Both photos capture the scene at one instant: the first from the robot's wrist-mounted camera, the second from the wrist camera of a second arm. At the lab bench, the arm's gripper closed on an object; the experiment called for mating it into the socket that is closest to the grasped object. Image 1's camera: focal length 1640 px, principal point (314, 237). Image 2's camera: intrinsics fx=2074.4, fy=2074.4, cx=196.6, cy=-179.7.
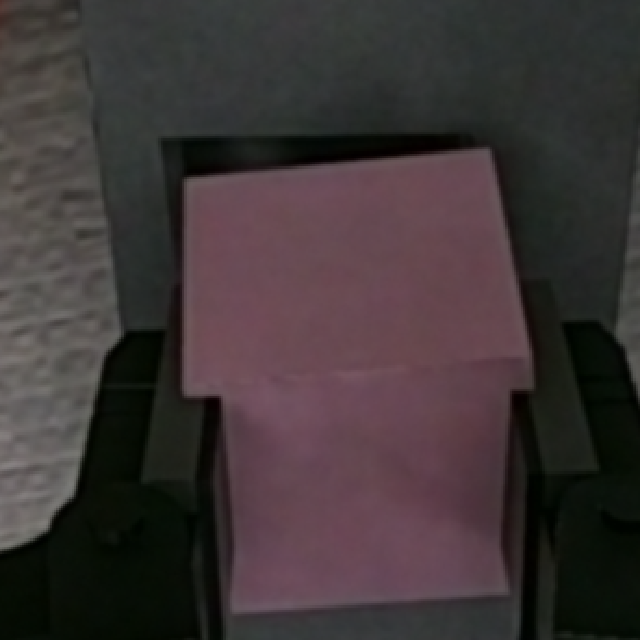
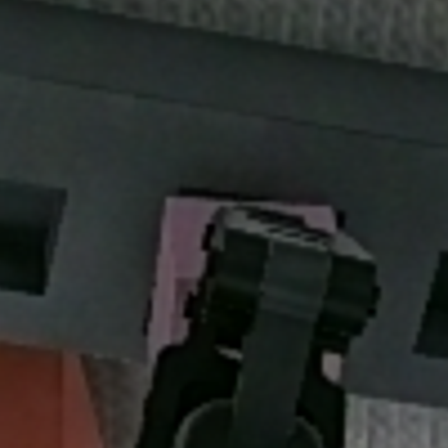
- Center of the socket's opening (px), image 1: (321, 256)
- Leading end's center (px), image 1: (357, 280)
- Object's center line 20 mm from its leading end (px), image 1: (361, 396)
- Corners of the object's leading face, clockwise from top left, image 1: (185, 178), (493, 143), (513, 373), (237, 402)
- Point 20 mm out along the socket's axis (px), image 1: (323, 367)
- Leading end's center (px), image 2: (238, 273)
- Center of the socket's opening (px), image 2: (243, 273)
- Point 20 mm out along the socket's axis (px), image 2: (251, 323)
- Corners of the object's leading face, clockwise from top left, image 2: (163, 194), (331, 206), (311, 350), (147, 339)
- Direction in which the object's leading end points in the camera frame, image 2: [-0.05, -0.32, 0.95]
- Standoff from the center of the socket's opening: 8 mm
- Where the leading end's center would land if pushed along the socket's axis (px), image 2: (235, 254)
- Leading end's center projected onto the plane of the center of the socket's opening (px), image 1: (355, 238)
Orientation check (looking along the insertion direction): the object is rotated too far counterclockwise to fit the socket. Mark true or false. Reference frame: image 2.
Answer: True
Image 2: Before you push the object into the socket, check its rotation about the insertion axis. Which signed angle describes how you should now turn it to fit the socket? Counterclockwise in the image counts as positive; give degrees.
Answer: -6°
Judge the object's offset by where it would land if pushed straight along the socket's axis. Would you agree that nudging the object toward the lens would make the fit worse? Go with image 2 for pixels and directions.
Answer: Yes
